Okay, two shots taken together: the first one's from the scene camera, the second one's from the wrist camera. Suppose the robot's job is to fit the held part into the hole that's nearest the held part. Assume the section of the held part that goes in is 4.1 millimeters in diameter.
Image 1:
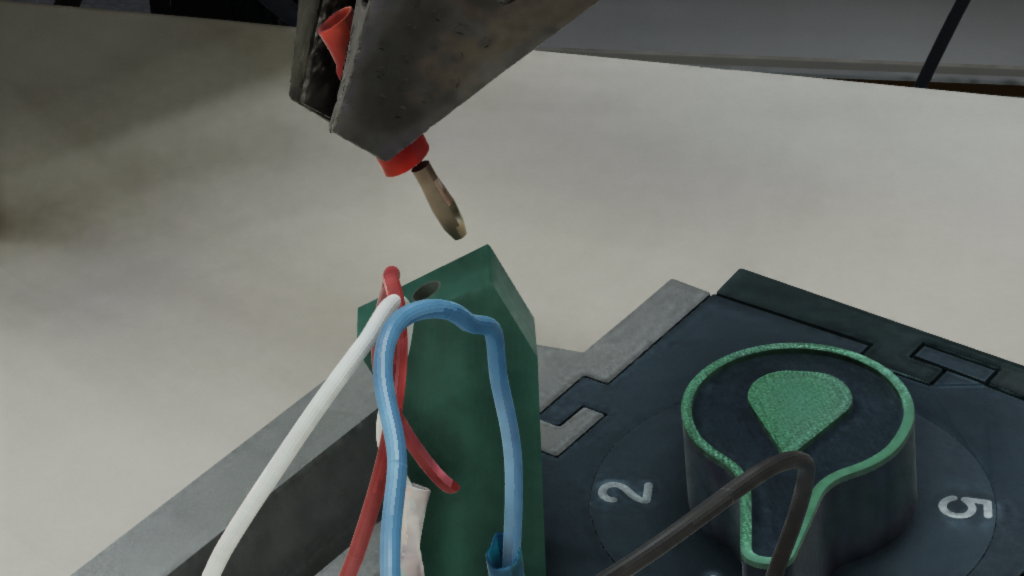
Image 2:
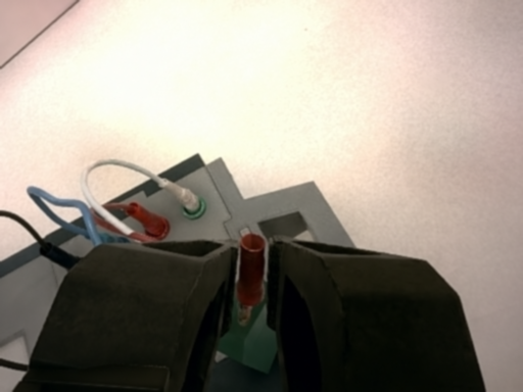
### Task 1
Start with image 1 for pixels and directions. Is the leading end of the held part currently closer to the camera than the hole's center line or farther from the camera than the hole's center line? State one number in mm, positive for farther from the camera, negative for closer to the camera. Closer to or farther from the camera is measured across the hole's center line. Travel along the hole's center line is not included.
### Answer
1.7
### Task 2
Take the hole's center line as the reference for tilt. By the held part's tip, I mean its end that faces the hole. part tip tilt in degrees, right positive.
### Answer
-3
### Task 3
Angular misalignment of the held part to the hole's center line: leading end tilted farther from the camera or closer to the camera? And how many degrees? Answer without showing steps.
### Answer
closer, 1°
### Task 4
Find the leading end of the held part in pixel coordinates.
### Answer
(460, 236)
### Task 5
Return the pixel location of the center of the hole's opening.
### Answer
(426, 291)
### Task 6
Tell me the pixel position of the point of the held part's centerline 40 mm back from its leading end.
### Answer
(352, 37)
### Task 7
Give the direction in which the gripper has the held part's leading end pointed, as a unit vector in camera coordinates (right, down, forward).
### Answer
[0.43, 0.80, 0.41]
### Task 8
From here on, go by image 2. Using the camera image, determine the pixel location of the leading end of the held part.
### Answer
(243, 323)
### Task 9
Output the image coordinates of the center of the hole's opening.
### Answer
(244, 305)
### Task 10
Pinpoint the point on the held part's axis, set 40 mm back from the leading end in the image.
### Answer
(249, 253)
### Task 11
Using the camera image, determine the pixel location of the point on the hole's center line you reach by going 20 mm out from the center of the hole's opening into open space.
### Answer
(247, 272)
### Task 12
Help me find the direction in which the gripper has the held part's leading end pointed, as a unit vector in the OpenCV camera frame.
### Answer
[-0.07, 0.68, 0.73]
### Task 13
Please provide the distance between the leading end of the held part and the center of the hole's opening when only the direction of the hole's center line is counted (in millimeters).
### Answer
4.5 mm
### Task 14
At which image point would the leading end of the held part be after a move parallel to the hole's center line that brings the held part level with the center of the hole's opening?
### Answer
(242, 330)
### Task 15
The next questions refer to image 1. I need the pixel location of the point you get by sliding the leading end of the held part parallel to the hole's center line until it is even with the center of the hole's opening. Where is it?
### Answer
(473, 257)
